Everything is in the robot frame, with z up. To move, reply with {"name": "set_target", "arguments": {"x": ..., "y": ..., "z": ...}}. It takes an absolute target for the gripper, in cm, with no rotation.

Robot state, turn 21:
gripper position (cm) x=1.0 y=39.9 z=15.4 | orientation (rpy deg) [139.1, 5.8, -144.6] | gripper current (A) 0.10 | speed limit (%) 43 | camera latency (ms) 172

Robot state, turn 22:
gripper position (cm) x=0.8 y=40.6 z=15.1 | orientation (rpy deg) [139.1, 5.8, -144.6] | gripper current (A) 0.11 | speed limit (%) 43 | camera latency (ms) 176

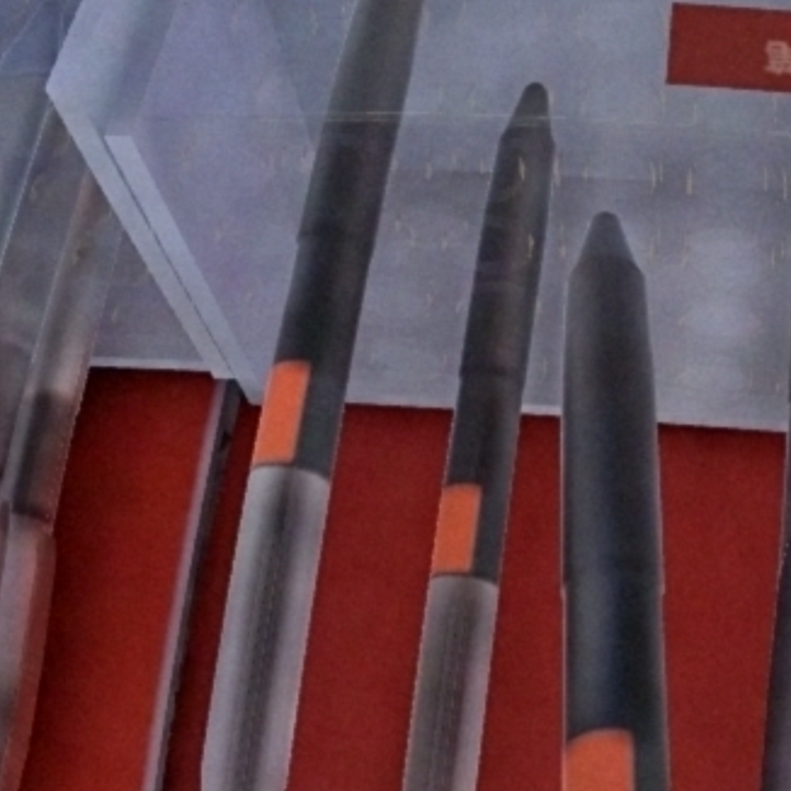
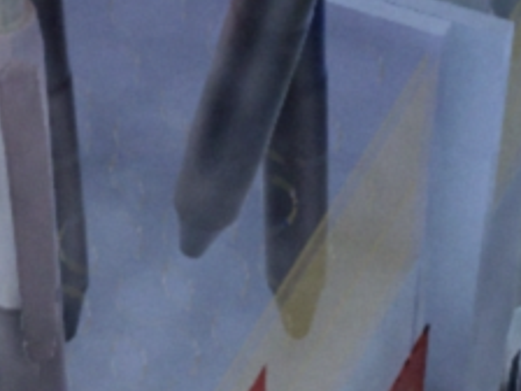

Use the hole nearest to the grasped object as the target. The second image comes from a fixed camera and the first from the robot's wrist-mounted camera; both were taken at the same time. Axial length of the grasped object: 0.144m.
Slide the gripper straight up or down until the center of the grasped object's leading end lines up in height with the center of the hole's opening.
{"name": "set_target", "arguments": {"x": 0.8, "y": 40.6, "z": 14.7}}

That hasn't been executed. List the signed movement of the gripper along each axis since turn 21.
x=-0.2 y=0.7 z=-0.3

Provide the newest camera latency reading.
176 ms

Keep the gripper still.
{"name": "set_target", "arguments": {"x": 0.8, "y": 40.6, "z": 15.1}}
